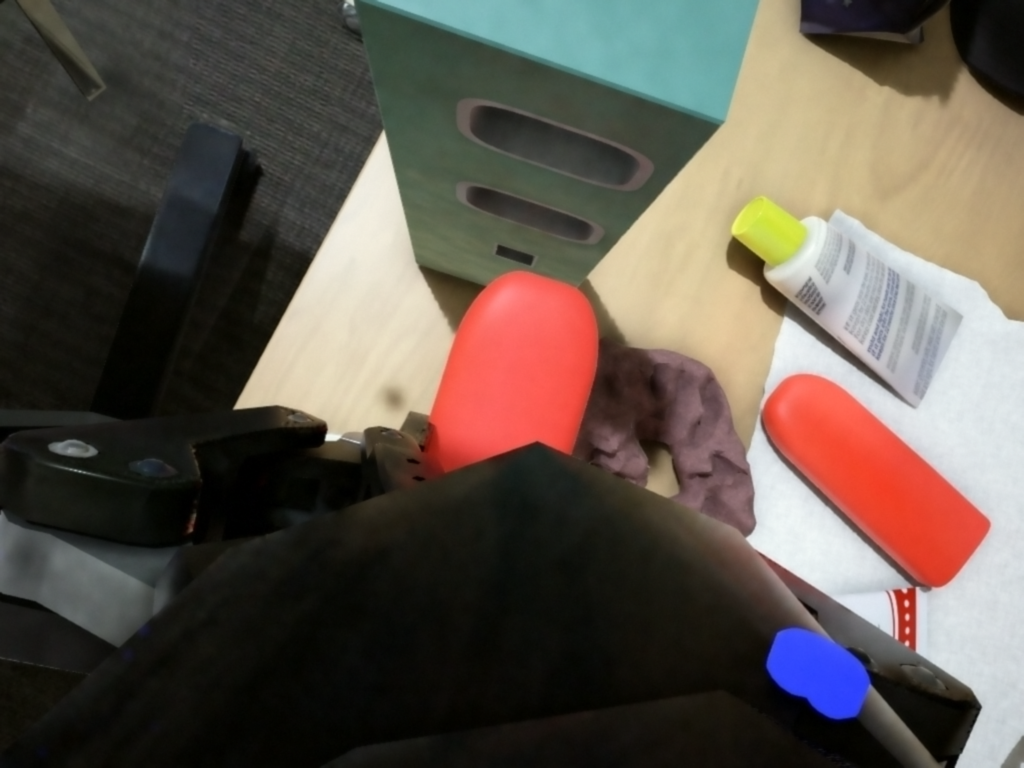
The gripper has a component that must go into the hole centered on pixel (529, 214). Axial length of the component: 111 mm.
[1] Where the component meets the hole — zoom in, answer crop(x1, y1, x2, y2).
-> crop(450, 60, 870, 480)
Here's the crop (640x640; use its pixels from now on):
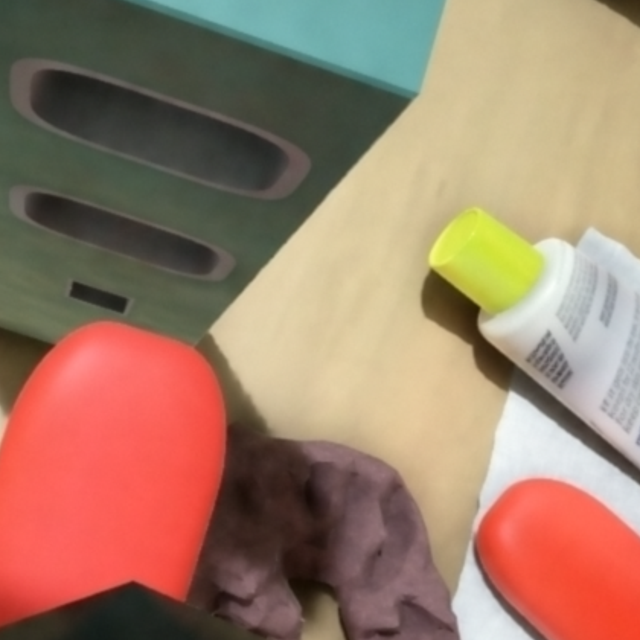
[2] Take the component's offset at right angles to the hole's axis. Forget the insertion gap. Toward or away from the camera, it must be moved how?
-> Away from the camera
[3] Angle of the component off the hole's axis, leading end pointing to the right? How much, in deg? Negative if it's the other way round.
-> 0.0
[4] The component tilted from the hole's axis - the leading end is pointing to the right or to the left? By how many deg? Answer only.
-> 0.0°
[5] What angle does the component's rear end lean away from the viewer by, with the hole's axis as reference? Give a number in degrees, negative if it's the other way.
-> 13.3
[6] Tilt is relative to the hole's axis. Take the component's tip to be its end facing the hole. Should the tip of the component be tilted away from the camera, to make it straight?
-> Yes
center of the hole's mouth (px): [120, 235]
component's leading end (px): [150, 333]
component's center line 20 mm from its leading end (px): [116, 442]
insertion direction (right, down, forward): [0.29, -0.95, 0.09]
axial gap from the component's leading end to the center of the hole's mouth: 20.2 mm
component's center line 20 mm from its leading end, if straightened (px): [117, 442]
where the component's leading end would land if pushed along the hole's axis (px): [182, 225]
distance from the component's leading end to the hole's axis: 17.5 mm
